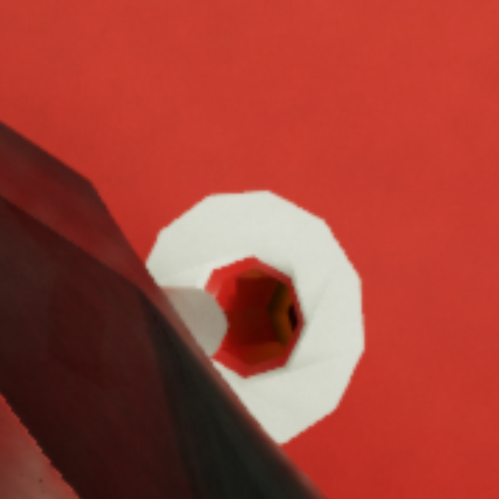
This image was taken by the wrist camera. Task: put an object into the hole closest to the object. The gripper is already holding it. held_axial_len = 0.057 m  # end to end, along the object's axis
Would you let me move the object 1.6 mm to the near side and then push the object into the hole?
Yes. It's already straight, so go ahead.

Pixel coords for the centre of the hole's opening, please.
[245, 317]

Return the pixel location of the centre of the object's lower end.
[216, 324]

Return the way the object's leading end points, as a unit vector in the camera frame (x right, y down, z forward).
[0.48, 0.11, 0.87]

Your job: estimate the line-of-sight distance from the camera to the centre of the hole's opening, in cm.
14.8 cm

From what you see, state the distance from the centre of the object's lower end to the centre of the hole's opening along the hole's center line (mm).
2.1 mm

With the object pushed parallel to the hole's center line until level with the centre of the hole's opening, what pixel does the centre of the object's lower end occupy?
[227, 323]
